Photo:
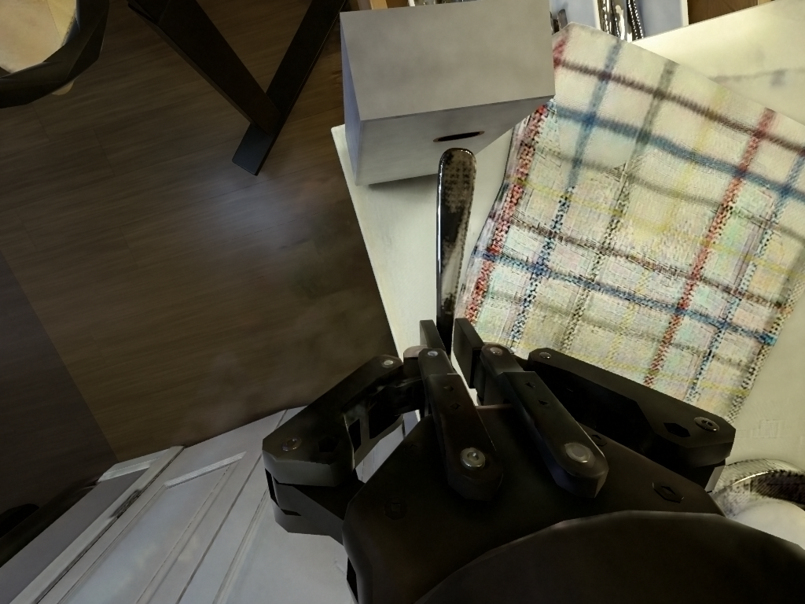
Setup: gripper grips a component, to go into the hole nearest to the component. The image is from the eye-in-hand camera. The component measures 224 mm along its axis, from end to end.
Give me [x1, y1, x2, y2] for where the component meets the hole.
[340, 70, 540, 270]
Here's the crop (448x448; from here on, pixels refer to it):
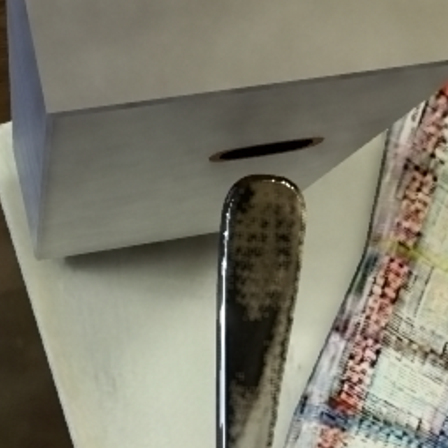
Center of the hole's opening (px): (266, 149)
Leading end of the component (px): (268, 174)
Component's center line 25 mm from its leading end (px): (257, 297)
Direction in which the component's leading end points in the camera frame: [0.05, -0.96, -0.26]
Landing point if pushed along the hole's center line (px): (264, 147)

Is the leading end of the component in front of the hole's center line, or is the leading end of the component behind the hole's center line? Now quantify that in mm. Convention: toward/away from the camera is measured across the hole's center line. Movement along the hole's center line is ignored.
2 mm in front

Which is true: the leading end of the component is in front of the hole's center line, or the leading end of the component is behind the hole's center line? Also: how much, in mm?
2 mm in front

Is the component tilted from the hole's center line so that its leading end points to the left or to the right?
Right
